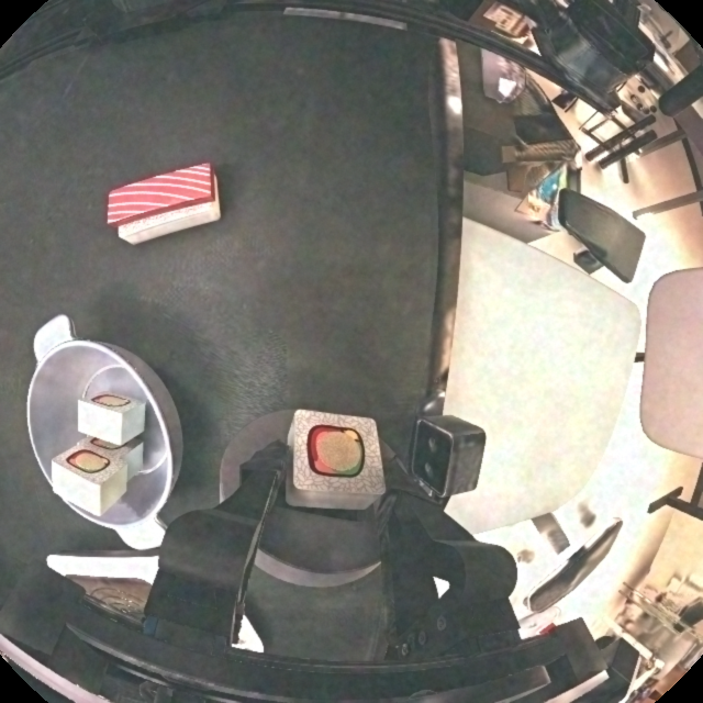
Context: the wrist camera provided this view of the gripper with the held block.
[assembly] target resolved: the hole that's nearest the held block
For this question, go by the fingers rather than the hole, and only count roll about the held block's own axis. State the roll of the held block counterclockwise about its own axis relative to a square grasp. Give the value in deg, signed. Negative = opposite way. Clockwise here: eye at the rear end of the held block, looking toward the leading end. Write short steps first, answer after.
Across its leading end, its midline runs from [286, 467] to [364, 473]
Square in the fingers, that would run from [286, 461] to [364, 479]
So it's rolled about 9° counterclockwise
=> 9

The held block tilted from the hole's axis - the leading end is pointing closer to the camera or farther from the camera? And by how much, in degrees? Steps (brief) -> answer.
If it were straight, the held block would be seen about 39° from end-on
It's seen about 28° from end-on
Its rear end leans 39 - 28 = 11° closer to the camera, so its leading end points farther from the camera
=> 11° farther

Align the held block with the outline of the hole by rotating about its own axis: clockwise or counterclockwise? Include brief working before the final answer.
Across its leading end, its midline runs from [286, 467] to [364, 473]
Matched to the hole, that would run from [286, 462] to [364, 478]
So it's rolled about 8° counterclockwise
=> Clockwise

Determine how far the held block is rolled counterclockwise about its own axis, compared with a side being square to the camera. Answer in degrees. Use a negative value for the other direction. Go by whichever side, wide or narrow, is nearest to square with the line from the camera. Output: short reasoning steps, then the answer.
Across its leading end, its midline runs from [286, 467] to [364, 473]
Square to the camera, that would run from [291, 450] to [361, 491]
So it's rolled about 29° counterclockwise
=> 29
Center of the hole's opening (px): [322, 478]
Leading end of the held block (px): [326, 471]
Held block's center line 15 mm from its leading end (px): [334, 457]
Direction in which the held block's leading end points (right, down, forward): [-0.30, 0.70, 0.65]
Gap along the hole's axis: 5.6 mm
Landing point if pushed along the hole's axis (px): [323, 477]
